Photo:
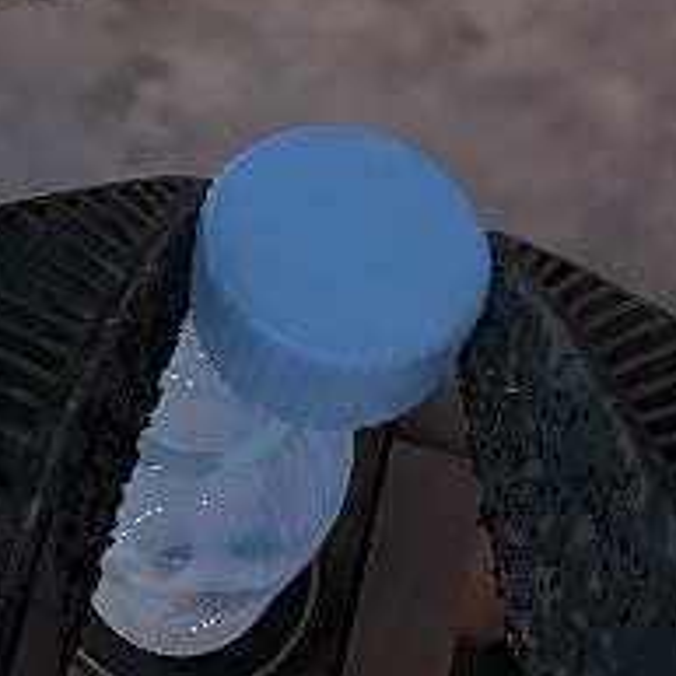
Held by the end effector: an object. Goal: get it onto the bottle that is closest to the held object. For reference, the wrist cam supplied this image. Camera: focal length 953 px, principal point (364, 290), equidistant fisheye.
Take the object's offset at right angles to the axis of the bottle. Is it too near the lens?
Yes
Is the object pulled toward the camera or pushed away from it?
pulled
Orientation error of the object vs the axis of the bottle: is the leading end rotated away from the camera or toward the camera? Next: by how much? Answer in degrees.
Toward, 4.6 degrees
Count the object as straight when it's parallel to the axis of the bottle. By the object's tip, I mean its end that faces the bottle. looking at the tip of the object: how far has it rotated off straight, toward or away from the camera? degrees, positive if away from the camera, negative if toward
-4.6°
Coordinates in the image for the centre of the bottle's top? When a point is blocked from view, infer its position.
(202, 345)
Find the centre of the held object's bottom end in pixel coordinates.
(326, 306)
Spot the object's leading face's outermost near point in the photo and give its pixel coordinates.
(301, 427)
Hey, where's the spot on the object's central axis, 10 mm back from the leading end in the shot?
(343, 255)
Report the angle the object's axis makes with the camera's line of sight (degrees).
33.0 degrees
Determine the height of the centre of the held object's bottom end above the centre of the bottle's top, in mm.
30.1 mm
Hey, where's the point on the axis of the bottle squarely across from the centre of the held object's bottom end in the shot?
(216, 236)
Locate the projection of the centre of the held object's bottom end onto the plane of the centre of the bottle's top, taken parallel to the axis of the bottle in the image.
(289, 402)
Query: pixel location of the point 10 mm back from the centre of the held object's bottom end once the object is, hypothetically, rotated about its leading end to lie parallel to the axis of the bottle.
(342, 262)
